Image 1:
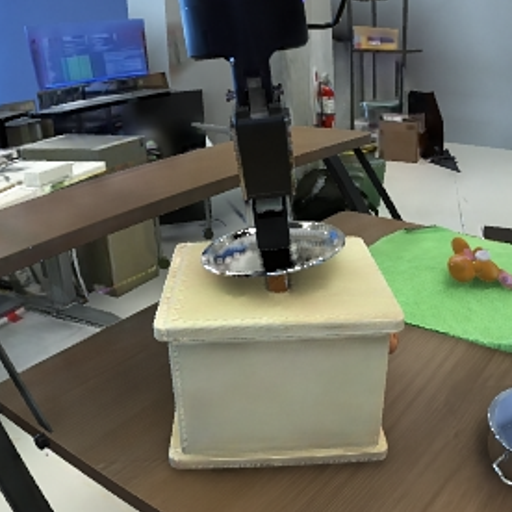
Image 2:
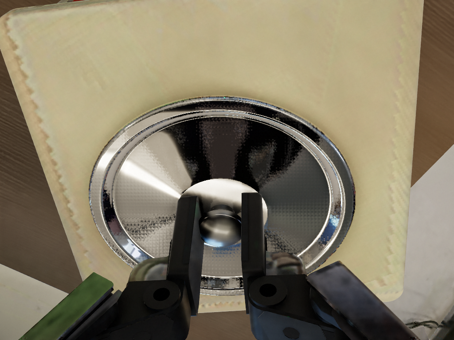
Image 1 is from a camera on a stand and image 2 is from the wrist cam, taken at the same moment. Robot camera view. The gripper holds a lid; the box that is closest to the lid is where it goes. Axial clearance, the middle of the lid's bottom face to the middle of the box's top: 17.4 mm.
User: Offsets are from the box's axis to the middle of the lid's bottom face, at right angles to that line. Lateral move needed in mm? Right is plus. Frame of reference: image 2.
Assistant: 0.9 mm

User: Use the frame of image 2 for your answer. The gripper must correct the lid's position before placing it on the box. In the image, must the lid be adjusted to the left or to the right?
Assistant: To the right

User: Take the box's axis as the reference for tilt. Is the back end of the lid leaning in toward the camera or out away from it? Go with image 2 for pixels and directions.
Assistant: away

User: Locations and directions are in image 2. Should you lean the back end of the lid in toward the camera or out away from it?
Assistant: toward

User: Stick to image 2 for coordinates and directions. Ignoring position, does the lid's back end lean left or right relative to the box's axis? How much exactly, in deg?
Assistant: right, 1°

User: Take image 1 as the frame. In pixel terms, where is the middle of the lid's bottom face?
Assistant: (273, 249)

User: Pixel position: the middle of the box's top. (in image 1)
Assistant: (274, 274)

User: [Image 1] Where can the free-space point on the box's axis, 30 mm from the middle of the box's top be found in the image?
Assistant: (273, 232)

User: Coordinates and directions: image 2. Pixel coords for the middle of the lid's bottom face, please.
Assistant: (222, 206)

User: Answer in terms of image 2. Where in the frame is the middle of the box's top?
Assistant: (226, 180)

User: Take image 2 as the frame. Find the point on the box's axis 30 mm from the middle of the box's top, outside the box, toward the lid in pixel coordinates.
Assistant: (222, 225)

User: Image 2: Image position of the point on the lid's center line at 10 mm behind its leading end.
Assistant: (221, 224)

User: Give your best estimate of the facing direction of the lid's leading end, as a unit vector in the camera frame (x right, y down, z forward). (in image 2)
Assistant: [0.02, -0.62, 0.78]

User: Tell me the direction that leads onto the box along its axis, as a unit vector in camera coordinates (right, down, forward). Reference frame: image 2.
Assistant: [0.04, -0.52, 0.85]

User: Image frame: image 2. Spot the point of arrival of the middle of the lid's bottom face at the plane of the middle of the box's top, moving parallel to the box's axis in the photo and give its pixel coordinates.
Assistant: (223, 181)

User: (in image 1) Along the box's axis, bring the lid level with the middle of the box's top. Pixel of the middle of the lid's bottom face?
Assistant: (273, 273)

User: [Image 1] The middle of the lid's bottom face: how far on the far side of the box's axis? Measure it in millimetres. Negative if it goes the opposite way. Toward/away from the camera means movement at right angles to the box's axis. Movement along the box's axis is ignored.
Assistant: 0.9

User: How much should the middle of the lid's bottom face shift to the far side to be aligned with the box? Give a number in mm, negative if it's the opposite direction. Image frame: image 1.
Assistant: -0.9

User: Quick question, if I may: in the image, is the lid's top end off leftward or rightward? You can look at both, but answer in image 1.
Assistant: It is off 7° leftward.

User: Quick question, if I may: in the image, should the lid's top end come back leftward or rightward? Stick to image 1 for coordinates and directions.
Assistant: It should come back 7° rightward.
